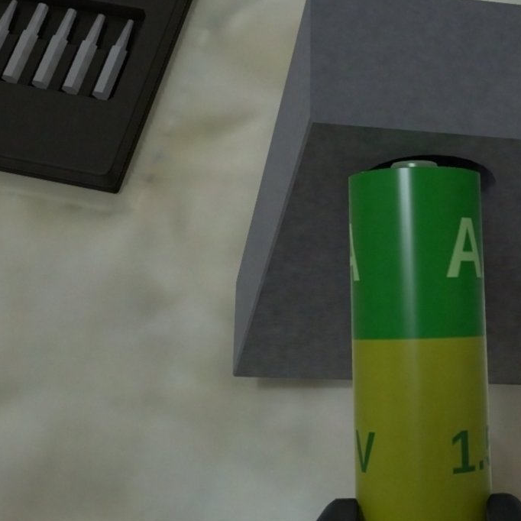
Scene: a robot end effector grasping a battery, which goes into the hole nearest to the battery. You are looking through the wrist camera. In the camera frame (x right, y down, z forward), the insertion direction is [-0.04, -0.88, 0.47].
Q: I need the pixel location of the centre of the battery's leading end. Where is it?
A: [413, 163]
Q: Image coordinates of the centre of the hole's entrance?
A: [425, 188]
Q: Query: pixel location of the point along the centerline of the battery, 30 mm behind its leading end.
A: [422, 452]
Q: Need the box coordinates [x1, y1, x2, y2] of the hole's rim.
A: [354, 154, 496, 218]
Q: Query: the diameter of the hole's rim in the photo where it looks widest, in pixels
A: 142 px
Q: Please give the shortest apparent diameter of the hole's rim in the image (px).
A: 63 px
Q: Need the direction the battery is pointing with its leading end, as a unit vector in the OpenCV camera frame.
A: [-0.03, -0.99, 0.14]
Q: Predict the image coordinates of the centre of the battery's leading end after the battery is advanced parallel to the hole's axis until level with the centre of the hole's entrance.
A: [412, 136]
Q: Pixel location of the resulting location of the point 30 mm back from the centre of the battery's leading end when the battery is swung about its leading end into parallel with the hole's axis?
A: [427, 446]
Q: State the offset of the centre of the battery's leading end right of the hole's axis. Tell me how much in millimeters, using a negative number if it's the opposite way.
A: -1.1
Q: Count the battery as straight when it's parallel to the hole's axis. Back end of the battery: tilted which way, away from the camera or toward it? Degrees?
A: Away from the camera, 20°
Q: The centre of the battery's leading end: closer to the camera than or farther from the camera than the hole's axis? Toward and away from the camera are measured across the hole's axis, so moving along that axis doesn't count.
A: closer
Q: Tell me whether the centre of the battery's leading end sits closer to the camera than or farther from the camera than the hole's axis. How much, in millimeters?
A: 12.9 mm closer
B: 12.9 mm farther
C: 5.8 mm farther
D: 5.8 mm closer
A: A
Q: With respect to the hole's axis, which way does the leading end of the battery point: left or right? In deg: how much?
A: right, 1°
